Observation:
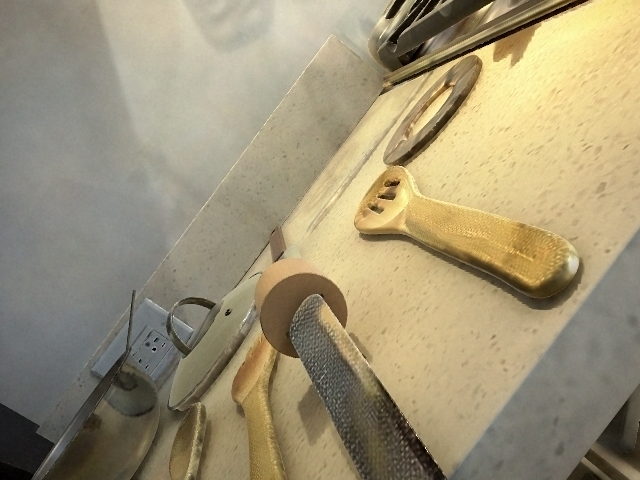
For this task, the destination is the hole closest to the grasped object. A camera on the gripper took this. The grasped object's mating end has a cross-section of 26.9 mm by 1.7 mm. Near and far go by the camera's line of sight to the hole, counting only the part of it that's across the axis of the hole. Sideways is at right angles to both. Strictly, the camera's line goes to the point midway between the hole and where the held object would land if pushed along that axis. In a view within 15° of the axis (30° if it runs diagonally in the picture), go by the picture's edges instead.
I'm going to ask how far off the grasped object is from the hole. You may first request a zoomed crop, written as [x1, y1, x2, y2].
[220, 280, 410, 470]
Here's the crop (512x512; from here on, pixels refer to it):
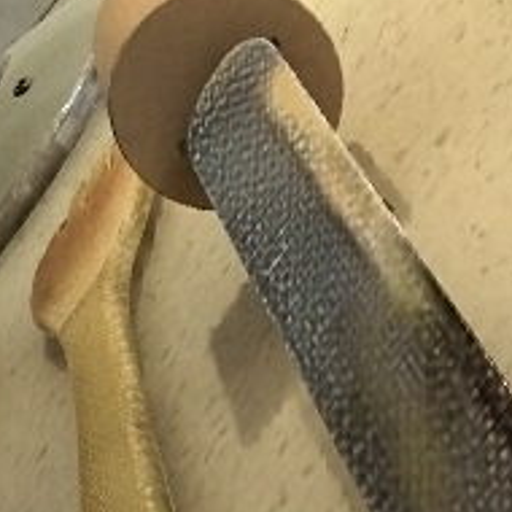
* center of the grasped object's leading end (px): (213, 76)
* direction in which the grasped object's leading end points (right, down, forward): [-0.34, -0.39, 0.85]
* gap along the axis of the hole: 3.5 mm
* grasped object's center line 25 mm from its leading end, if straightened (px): (234, 112)
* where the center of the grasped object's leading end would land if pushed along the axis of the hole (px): (211, 71)
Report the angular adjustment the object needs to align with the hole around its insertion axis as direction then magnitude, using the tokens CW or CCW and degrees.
CW 13
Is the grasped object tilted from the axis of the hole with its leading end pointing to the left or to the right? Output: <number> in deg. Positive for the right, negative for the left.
-1
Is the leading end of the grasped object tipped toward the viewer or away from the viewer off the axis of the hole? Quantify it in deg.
20° toward
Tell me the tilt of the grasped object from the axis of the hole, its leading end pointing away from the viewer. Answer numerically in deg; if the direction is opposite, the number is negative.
-20
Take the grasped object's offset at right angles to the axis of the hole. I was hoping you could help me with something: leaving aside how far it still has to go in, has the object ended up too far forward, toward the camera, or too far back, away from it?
forward
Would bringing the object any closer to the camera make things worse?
Yes
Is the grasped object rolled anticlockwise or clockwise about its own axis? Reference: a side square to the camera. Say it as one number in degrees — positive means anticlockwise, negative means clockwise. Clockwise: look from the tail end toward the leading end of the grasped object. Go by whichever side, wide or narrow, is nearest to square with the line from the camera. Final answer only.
29
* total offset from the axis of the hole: 5.7 mm
